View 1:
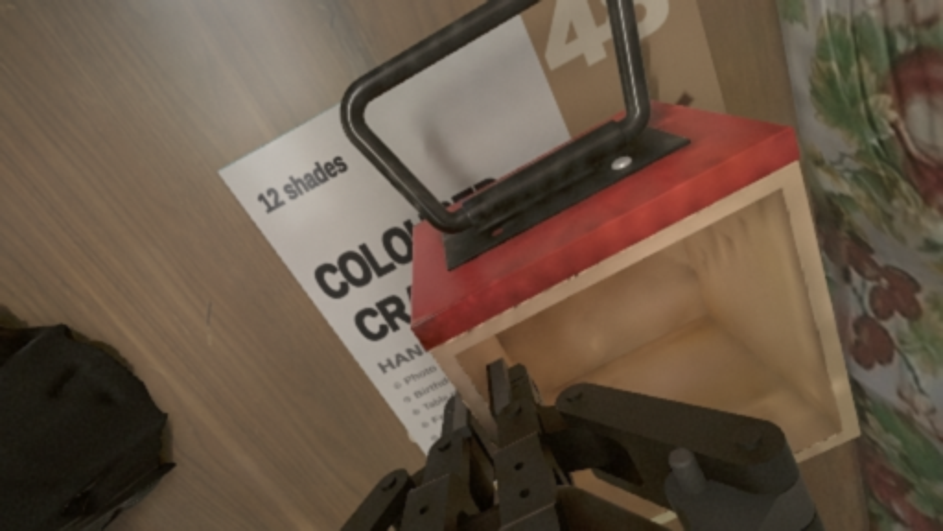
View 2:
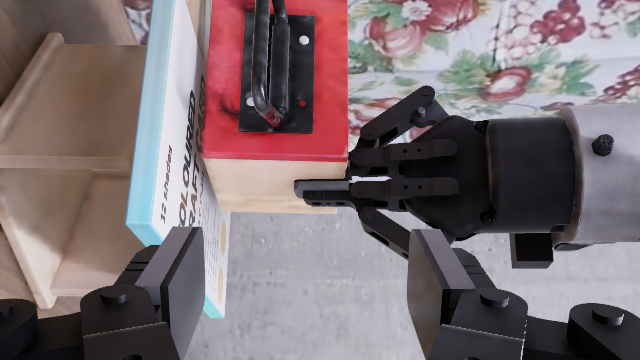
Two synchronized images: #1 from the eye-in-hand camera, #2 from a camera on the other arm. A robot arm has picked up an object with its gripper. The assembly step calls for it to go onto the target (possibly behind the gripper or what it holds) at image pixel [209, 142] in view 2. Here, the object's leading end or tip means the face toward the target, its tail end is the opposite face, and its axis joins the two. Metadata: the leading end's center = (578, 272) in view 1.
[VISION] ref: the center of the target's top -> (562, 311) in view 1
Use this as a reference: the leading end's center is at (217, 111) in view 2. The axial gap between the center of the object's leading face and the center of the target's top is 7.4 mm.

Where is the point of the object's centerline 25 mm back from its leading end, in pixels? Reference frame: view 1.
(595, 295)
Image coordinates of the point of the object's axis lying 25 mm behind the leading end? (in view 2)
(252, 112)
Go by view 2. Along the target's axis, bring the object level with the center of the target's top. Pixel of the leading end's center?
(207, 111)
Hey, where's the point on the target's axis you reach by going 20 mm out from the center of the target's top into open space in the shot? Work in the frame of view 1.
(574, 330)
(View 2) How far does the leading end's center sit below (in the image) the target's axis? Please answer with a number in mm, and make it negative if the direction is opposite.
-22.5
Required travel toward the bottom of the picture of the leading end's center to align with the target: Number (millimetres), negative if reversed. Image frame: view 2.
22.5
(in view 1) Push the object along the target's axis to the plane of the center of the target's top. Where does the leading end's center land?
(573, 266)
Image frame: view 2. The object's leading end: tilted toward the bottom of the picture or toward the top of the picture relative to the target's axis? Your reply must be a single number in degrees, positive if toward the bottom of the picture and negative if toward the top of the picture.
-1
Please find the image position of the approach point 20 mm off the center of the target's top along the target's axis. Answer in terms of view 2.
(236, 142)
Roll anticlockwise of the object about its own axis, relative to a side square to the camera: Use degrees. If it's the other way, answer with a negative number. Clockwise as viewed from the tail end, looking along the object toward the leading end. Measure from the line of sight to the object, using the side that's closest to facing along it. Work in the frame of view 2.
-26
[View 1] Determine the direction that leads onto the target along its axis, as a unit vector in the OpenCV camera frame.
[-0.10, -0.37, 0.92]
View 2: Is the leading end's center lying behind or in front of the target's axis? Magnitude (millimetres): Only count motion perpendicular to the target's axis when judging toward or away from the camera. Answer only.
12.2 mm in front
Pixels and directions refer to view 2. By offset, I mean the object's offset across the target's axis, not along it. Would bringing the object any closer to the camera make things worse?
Yes
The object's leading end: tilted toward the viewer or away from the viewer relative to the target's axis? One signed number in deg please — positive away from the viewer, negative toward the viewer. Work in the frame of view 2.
-1
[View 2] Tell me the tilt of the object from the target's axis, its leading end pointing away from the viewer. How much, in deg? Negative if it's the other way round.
-1
